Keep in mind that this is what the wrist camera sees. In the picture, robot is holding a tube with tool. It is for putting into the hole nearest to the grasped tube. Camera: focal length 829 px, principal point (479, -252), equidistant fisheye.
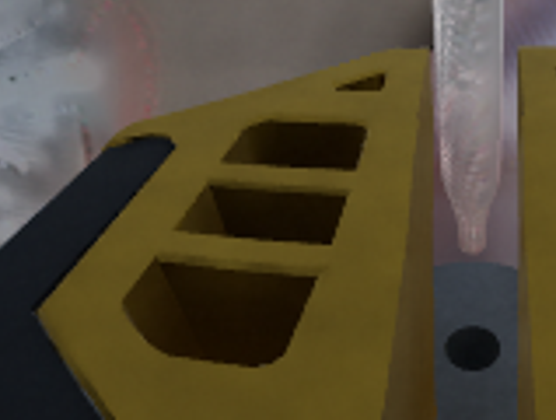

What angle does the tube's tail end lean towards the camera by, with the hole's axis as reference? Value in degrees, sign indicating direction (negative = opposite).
0

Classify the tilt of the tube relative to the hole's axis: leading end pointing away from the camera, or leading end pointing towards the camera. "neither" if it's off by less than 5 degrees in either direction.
neither

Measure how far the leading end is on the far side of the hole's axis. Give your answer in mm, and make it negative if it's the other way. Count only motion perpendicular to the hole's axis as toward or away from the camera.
-2
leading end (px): (472, 243)
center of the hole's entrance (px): (472, 348)
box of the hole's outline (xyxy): [444, 326, 500, 371]
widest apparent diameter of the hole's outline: 56 px
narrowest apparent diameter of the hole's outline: 45 px
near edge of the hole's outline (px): (473, 371)
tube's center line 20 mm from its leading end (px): (470, 140)
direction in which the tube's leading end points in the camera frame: [0.00, 0.94, 0.35]
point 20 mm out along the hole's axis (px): (471, 285)
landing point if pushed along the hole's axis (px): (474, 359)
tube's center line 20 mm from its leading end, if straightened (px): (470, 141)
